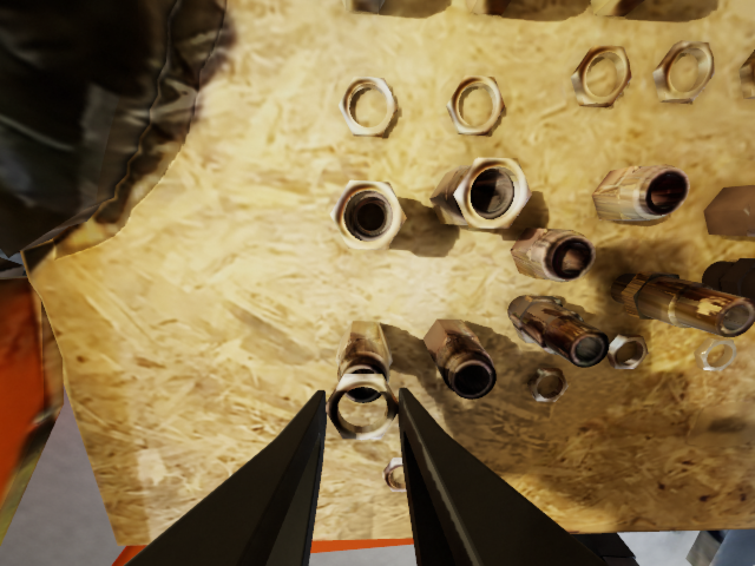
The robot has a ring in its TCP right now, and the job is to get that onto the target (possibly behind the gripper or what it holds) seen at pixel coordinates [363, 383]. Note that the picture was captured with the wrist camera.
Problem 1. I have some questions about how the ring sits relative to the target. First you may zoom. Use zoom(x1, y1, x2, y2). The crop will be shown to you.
zoom(290, 320, 420, 450)
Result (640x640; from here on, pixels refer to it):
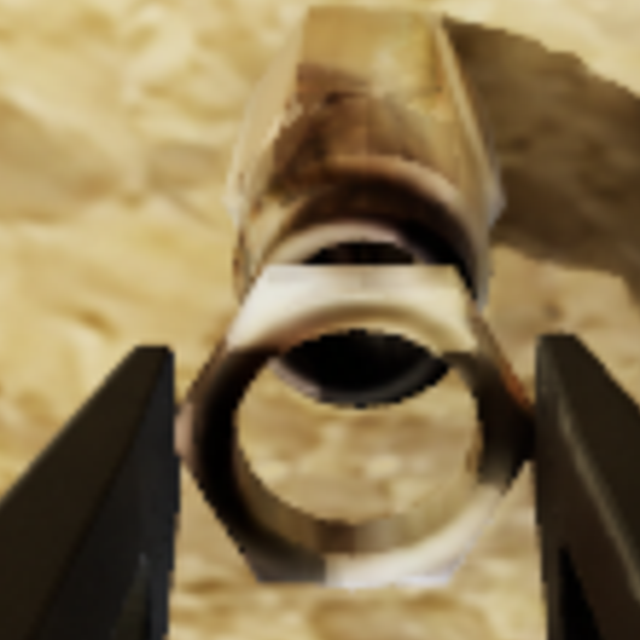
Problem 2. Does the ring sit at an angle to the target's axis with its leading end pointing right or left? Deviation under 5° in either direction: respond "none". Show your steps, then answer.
Leading end at [357, 413]
10 mm back along its center line: [356, 494]
If it were straight, that would be at [354, 505]
The difference has a component of 1.5 px right
At about 13.82 px/mm, that's 1.5 / 13.82 = 0.1 mm
Its rear end leans asin(0.1 / 10) = 1° that way, so its leading end points left
Answer: none
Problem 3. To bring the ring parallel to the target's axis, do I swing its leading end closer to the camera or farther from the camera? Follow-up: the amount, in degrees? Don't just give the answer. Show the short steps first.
If it were straight, the ring would be seen about 38° from end-on
It's seen about 32° from end-on
Its rear end leans 38 - 32 = 6° closer to the camera, so its leading end points farther from the camera
Answer: Closer, 6°
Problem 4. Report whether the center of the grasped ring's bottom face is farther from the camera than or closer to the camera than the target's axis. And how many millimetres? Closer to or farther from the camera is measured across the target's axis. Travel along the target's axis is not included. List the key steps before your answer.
Leading end at [357, 413], target at [362, 310]
Gap along the axis ≈ 16.4 mm
Pushed straight on, it lands at [360, 295]
Its miss has a component of 15.5 px closer to the camera
Scale that way ≈ 9.57 px/mm
Offset = 15.5 / 9.57 = 1.6 mm
Answer: Closer, 1.6 mm
